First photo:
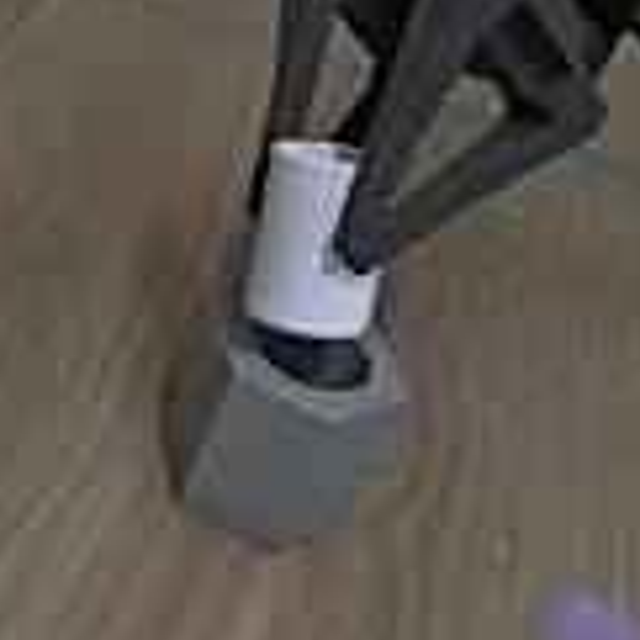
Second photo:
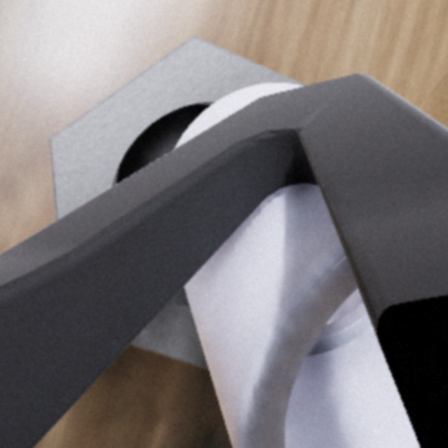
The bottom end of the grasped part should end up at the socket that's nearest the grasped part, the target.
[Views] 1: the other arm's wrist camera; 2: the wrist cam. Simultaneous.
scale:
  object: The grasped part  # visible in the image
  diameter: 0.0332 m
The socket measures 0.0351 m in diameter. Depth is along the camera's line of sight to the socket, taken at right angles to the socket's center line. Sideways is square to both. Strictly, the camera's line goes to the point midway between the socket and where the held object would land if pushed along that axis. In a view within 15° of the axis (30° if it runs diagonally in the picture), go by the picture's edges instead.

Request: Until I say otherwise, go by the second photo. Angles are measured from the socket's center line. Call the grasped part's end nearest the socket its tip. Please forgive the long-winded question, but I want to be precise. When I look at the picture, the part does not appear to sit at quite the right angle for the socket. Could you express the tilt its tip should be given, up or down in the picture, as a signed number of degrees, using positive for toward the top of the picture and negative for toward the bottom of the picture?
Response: -16°
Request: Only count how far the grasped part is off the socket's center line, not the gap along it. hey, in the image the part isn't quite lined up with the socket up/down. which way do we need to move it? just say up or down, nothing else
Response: down
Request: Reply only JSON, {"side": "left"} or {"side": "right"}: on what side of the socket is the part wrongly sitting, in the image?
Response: {"side": "right"}
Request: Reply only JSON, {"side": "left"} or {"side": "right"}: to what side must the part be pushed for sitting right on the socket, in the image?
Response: {"side": "left"}
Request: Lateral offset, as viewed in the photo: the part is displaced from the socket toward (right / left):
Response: Right
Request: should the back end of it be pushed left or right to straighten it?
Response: left
